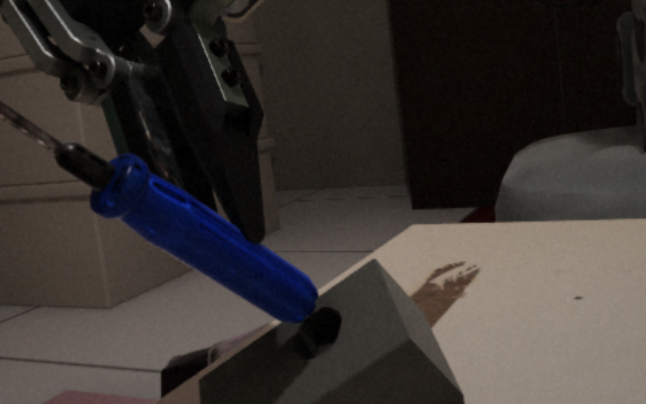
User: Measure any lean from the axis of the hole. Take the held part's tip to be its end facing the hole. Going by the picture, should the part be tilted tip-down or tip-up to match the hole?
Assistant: tip-down
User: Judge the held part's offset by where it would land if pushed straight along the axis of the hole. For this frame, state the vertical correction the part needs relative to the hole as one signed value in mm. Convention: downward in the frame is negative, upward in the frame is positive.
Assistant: -3.0 mm
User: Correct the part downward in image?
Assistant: Yes
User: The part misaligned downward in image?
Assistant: No
